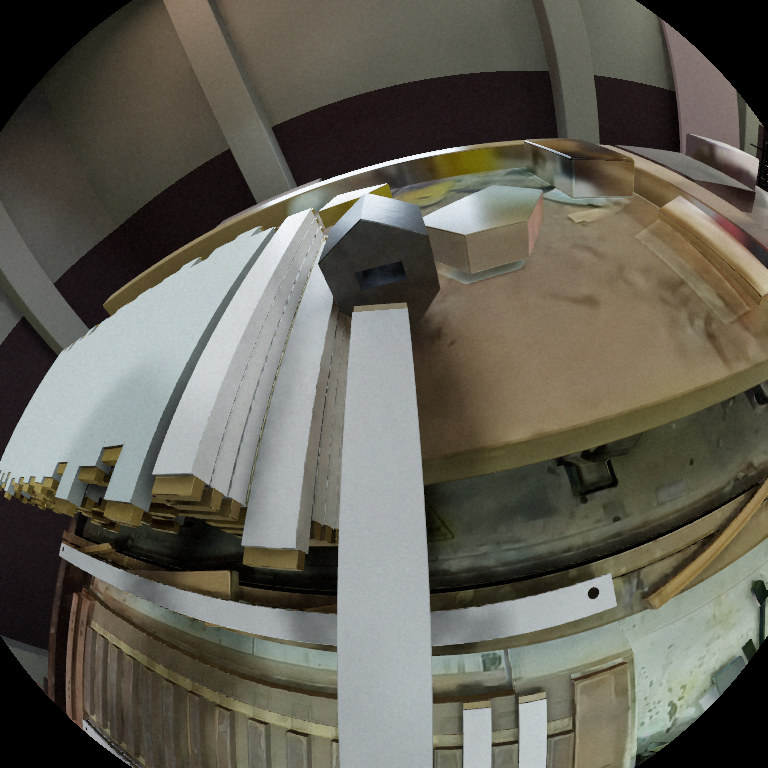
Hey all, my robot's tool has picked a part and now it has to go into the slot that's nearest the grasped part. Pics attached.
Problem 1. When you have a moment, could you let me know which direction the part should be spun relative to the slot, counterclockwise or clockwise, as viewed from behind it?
Counterclockwise
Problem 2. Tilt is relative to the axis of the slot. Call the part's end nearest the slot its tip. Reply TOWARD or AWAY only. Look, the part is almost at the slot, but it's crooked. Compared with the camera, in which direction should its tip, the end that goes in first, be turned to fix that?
AWAY
